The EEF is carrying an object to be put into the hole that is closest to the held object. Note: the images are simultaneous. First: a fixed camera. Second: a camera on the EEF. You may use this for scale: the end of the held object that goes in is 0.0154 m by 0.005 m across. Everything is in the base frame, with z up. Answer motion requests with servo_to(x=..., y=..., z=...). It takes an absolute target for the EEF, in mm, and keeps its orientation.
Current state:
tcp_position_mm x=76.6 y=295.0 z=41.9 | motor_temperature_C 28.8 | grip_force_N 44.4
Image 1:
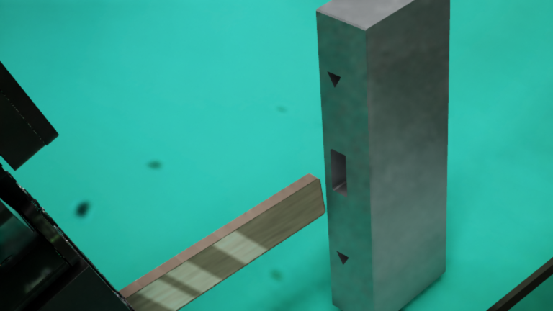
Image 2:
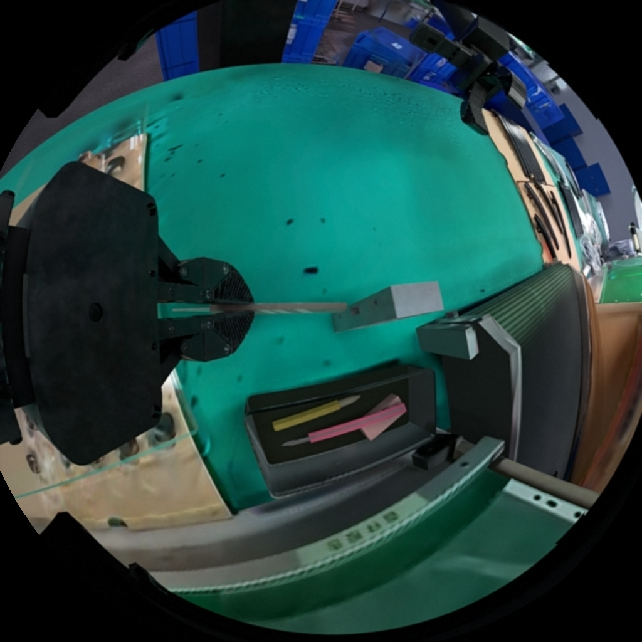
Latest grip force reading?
44.4 N
